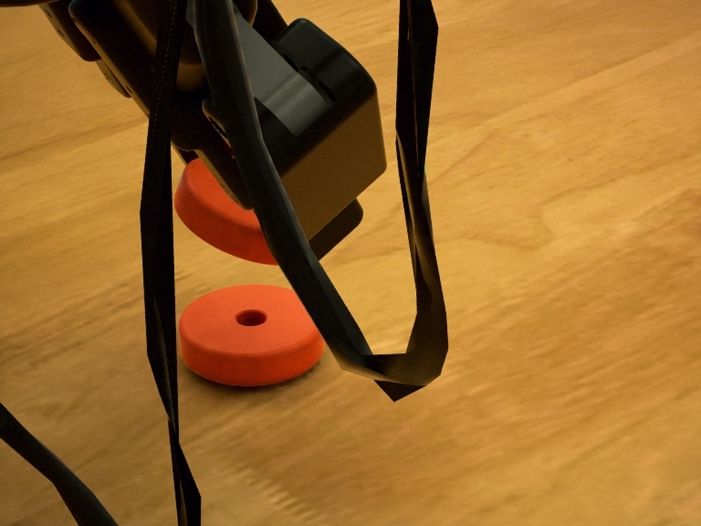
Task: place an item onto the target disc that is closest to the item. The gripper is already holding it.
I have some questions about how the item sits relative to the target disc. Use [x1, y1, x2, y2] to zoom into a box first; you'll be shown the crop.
[80, 120, 430, 470]
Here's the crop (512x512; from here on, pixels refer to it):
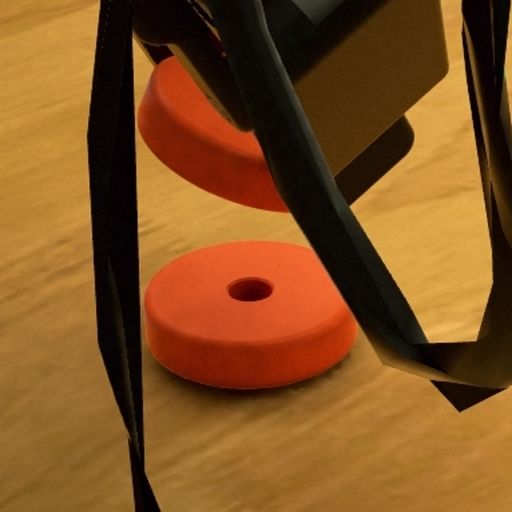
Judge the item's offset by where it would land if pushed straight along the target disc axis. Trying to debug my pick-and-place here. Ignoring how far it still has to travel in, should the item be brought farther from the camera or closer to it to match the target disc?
Farther
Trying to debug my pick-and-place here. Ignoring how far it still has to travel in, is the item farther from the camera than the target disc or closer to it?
Closer
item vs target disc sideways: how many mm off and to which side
0.7 mm, left
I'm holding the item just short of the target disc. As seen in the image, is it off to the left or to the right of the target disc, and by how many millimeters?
To the left, 0.7 mm
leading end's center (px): (240, 154)
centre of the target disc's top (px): (250, 289)
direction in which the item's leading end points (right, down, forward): [-0.35, 0.83, 0.44]
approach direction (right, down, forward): [0.01, 0.88, 0.48]
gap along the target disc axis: 30.5 mm
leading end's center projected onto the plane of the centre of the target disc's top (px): (247, 309)
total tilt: 21.0 degrees
